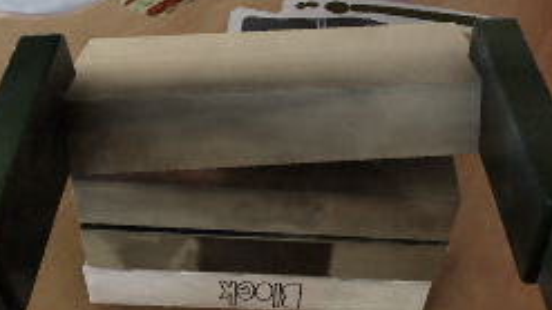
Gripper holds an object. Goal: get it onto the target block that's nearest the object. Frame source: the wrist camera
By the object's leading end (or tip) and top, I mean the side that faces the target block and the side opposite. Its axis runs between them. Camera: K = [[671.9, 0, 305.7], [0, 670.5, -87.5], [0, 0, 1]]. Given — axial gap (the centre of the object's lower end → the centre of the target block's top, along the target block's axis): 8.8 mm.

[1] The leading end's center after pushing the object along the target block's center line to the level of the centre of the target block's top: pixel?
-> (275, 155)
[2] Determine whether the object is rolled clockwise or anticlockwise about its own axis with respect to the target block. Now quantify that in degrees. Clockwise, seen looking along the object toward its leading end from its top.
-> Anticlockwise, 3°
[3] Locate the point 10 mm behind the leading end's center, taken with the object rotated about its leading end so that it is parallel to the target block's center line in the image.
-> (280, 91)
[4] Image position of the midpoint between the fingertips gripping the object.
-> (274, 32)
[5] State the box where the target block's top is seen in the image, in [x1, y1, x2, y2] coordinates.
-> [66, 78, 464, 202]
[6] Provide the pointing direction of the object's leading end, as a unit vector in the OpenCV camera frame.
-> [0.03, 0.97, 0.25]
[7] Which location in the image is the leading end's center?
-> (277, 126)
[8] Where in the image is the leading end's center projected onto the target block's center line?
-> (273, 108)
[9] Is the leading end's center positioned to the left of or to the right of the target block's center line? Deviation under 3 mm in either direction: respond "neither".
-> neither
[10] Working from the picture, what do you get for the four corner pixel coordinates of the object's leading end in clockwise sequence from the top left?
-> (97, 103), (454, 85), (490, 154), (60, 177)
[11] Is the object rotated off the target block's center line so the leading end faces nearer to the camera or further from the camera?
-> Nearer
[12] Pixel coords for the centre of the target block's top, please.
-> (271, 136)
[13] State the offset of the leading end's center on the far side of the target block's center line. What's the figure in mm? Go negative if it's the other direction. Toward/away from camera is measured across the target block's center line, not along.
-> -4
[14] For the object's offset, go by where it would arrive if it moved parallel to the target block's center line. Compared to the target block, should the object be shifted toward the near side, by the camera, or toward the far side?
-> Toward the far side, 4 mm.
